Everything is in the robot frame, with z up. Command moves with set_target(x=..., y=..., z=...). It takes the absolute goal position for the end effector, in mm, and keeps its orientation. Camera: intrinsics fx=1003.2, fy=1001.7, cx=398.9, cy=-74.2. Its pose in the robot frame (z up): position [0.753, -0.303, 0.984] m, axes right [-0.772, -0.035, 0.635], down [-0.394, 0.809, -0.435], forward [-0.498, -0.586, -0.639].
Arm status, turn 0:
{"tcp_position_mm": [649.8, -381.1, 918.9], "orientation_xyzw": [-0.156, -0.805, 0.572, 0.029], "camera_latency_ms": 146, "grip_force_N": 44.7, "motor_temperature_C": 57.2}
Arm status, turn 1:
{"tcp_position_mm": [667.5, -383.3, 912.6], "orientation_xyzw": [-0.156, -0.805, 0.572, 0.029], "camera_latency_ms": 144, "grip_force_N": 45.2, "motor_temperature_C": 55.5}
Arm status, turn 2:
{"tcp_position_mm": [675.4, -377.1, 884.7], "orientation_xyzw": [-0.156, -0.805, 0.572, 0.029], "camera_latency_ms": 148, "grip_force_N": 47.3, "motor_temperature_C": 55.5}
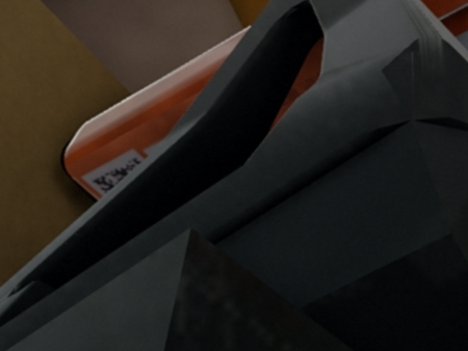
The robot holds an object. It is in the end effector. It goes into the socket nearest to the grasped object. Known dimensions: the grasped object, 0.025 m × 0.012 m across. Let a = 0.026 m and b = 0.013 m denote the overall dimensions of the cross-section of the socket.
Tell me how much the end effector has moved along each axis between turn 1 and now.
[7.9, 6.2, -27.9]
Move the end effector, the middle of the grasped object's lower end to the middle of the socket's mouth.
set_target(x=673.0, y=-379.1, z=880.3)
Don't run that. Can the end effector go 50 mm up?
set_target(x=675.4, y=-377.1, z=934.7)
